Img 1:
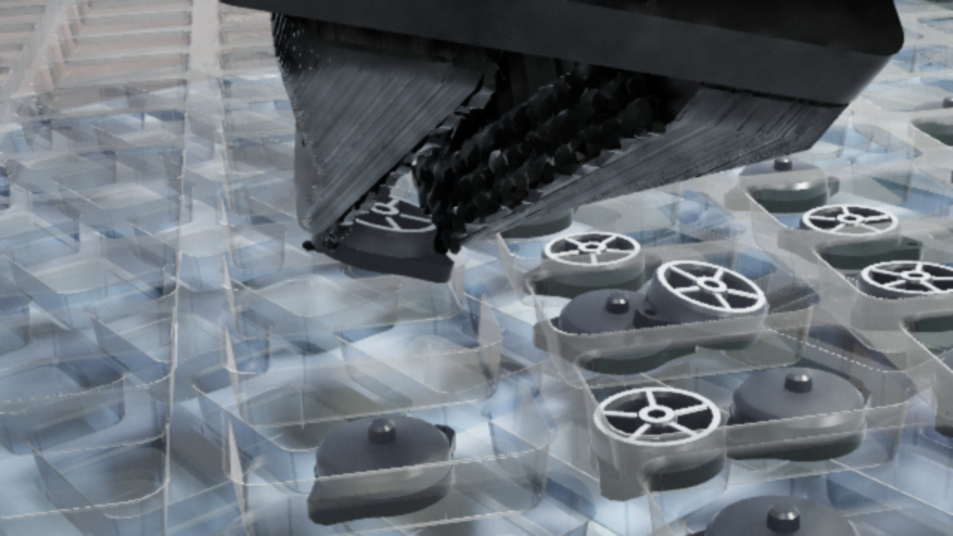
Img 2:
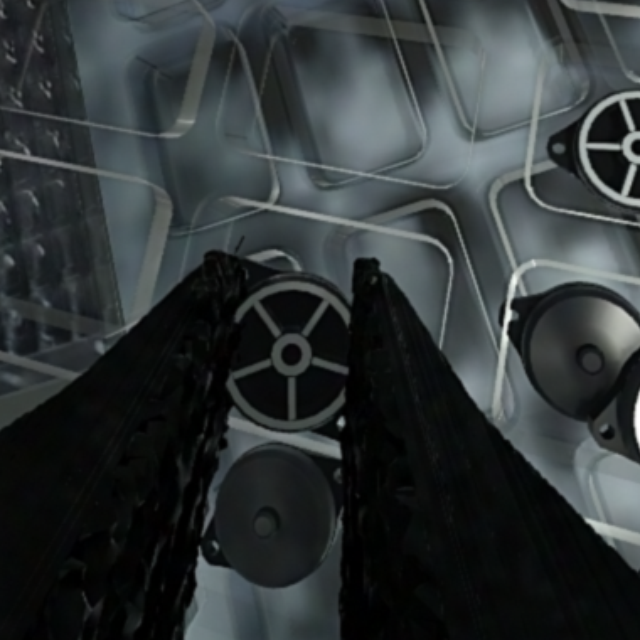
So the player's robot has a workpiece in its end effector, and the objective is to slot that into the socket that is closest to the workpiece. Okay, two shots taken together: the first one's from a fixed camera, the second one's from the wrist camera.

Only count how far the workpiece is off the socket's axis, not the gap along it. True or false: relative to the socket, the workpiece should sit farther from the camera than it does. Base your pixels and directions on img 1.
True
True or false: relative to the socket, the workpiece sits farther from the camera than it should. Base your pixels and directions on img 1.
False
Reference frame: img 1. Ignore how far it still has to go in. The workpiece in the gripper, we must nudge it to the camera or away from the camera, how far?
Away from the camera, 4 mm.
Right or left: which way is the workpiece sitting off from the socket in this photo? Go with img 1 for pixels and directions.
right
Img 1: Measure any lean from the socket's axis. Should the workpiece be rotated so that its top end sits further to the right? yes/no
no
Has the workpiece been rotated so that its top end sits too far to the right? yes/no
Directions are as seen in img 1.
yes
